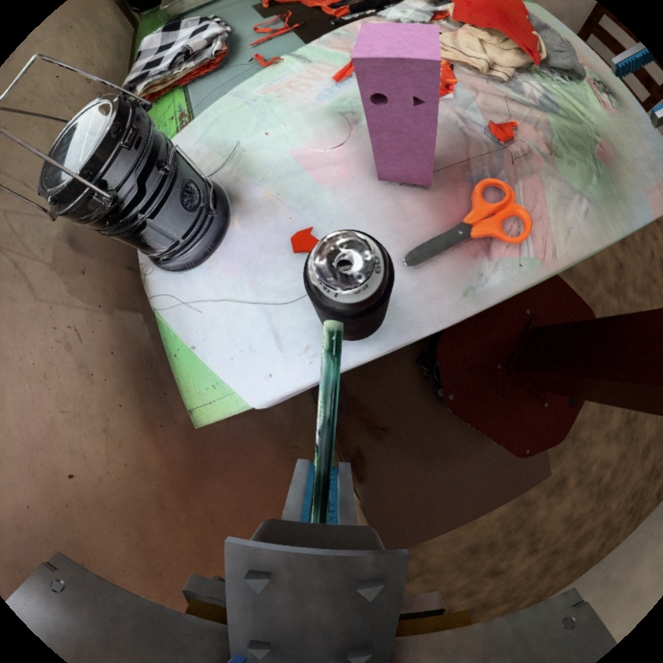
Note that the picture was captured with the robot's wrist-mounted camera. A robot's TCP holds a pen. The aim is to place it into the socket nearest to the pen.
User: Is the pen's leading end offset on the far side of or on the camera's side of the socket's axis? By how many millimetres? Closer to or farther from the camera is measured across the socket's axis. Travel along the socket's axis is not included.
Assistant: 2 mm to the far side
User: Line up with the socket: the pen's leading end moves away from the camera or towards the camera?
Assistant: Towards
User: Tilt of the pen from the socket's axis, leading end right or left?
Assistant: Left
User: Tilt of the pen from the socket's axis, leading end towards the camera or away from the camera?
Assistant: Towards
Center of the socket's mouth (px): (378, 99)
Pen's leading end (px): (333, 320)
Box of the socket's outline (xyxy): [370, 93, 387, 105]
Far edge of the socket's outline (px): (377, 105)
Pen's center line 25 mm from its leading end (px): (329, 376)
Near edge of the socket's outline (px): (380, 93)
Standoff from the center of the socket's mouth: 134 mm
